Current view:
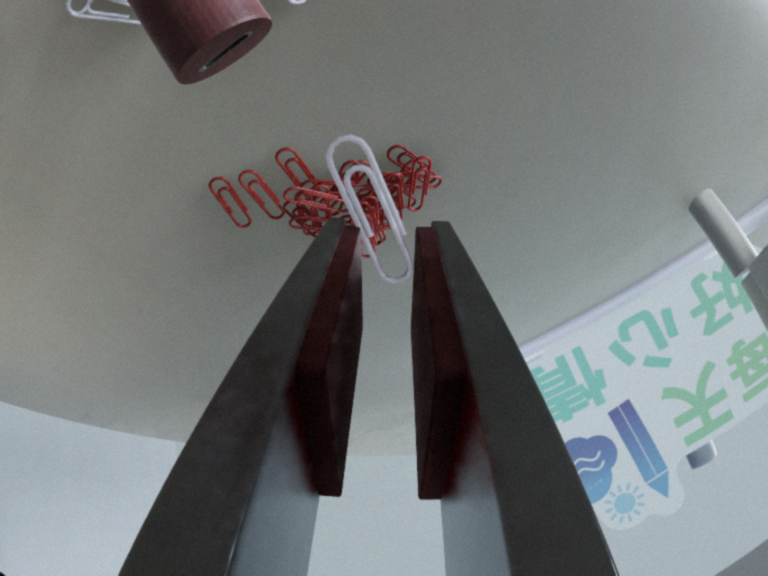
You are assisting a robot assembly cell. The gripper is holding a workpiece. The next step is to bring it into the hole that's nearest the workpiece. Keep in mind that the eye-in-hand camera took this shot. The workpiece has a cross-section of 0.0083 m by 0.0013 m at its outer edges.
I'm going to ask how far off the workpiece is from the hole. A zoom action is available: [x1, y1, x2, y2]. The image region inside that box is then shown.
[170, 0, 560, 390]
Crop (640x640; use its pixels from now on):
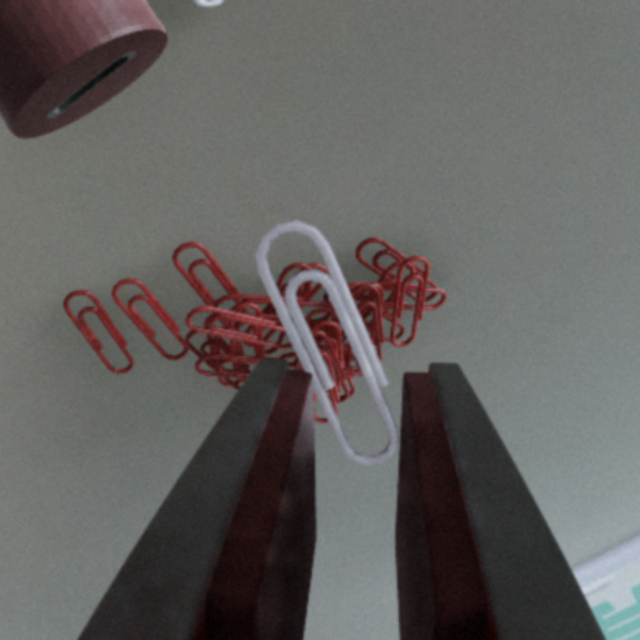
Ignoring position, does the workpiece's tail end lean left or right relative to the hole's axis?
Left
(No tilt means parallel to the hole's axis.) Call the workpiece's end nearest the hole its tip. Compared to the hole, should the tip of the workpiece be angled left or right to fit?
Left.
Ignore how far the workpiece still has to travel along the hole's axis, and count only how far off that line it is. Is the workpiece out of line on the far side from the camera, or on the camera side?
On the far side from the camera, 4.9 mm.
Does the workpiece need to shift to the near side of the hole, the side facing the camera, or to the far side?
near
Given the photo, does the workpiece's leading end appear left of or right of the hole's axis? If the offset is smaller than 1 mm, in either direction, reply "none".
Right
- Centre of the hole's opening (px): x=90, y=84
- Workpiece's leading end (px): x=277, y=223
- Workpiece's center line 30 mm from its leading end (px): x=384, y=460
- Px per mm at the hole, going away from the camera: 3.1
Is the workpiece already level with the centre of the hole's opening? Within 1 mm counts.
No
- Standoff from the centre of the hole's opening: 22.5 mm
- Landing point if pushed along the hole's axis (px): x=166, y=52
